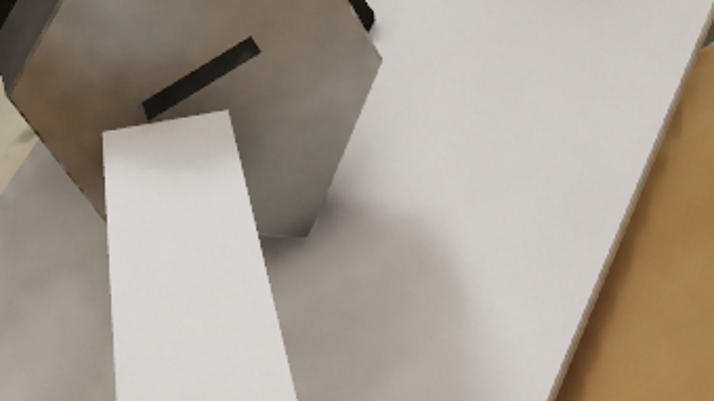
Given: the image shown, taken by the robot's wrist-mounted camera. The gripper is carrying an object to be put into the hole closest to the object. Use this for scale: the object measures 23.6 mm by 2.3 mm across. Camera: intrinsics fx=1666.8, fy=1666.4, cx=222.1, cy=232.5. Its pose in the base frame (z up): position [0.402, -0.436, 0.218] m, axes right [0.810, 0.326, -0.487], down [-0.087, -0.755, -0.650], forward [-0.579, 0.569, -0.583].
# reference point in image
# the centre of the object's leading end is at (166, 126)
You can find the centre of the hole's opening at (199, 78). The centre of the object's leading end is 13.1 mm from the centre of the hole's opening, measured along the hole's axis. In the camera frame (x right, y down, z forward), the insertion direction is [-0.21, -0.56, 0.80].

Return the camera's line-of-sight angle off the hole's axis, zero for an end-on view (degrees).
32

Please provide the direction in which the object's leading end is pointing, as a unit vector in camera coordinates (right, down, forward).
[-0.09, -0.44, 0.90]

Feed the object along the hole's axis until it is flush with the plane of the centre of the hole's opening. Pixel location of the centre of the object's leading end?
(153, 91)

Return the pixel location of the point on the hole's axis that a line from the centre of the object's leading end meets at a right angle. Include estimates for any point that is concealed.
(213, 113)

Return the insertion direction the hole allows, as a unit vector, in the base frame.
[-0.59, 0.81, 0.00]

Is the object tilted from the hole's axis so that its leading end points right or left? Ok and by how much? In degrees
4 degrees right

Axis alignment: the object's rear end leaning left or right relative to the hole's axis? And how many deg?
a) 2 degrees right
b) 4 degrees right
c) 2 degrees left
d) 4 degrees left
d

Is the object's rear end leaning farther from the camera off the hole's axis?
no

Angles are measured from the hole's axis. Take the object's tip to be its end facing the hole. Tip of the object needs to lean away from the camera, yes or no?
No

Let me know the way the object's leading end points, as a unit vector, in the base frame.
[-0.55, 0.81, -0.20]

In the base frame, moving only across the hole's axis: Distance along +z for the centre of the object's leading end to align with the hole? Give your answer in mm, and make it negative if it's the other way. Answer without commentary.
-2.9

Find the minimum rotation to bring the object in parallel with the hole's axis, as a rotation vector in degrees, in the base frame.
[9, 7, 2]

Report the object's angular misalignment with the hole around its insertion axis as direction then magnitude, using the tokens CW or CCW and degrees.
CW 22

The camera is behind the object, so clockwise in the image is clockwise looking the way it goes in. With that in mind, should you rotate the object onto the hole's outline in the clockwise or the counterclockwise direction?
Rotate it in the counterclockwise direction.
